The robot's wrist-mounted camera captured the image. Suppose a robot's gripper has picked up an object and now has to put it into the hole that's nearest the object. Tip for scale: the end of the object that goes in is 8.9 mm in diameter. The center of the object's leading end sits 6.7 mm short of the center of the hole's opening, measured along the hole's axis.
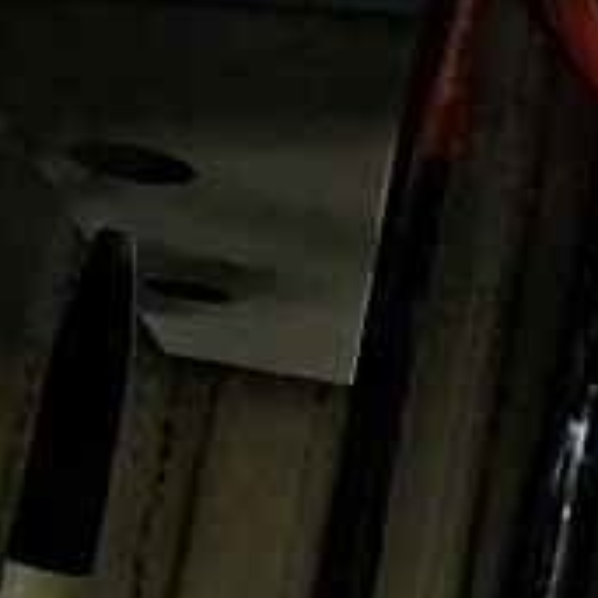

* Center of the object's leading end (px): (116, 232)
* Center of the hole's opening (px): (130, 164)
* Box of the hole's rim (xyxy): [65, 141, 195, 184]
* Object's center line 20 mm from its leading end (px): (76, 428)
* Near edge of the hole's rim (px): (133, 145)
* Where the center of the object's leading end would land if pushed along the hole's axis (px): (129, 168)
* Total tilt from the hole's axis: 2°
